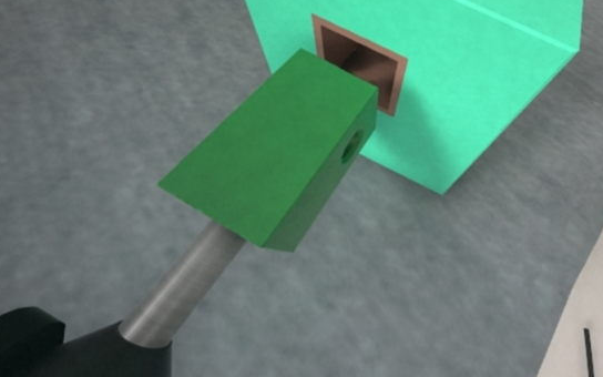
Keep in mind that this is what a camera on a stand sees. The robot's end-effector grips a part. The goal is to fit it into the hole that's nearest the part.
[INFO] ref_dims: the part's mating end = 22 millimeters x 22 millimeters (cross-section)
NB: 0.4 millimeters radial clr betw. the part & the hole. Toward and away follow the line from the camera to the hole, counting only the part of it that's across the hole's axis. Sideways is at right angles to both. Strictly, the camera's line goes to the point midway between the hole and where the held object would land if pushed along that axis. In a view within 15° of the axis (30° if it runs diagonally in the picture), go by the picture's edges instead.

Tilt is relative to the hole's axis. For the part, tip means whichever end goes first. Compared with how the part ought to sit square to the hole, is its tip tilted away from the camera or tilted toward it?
Toward it
